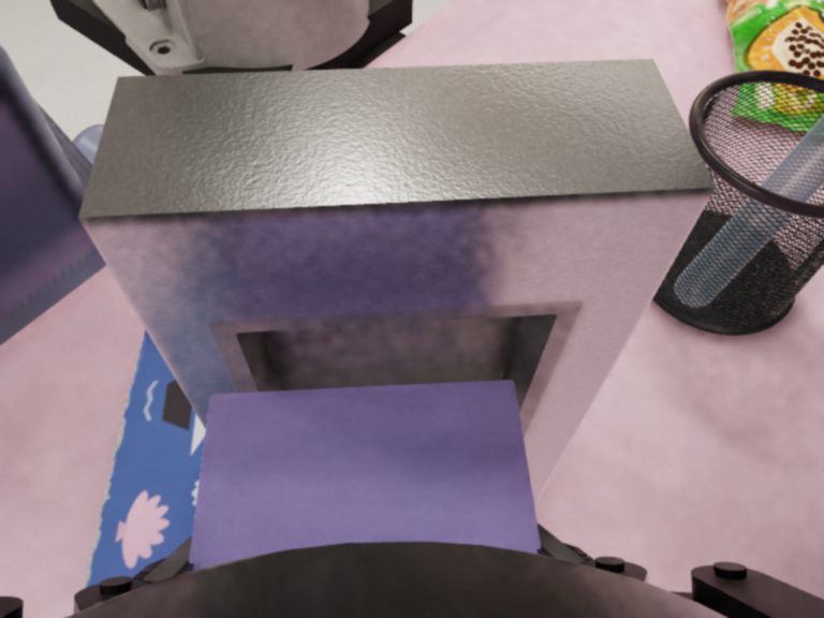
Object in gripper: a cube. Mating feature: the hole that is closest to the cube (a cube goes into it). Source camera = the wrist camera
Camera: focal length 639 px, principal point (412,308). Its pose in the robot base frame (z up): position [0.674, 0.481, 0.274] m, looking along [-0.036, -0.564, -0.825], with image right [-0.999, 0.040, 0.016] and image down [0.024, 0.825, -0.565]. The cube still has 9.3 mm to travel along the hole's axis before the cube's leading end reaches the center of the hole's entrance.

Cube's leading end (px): (365,438)
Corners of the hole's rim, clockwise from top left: (235,332), (557,314), (510,440), (283,456)
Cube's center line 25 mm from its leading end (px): (369,533)
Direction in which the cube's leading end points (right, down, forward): [-0.08, -0.85, 0.51]
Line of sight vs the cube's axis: 70°
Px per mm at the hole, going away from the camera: 1.6
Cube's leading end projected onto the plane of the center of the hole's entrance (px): (364,406)
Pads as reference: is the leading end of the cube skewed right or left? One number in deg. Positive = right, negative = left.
-2
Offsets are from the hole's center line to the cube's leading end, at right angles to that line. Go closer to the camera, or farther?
Closer.
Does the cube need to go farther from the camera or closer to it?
Closer to the camera, by 4.7 mm.
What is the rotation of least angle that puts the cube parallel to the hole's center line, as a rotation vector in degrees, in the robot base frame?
[3, 0, 0]
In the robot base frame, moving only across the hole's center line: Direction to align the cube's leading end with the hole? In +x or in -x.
-x
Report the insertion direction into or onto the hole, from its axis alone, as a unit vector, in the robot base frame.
[0.04, -1.00, 0.00]
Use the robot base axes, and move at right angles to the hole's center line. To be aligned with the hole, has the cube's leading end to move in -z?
No
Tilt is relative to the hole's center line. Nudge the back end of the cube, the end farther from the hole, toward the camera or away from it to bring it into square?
Toward the camera
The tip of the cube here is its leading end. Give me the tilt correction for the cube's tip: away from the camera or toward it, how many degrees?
Away from the camera, 3°
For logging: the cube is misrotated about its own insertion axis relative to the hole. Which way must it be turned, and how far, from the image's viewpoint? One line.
counterclockwise 2 degrees
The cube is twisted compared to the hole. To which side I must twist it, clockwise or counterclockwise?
Counterclockwise
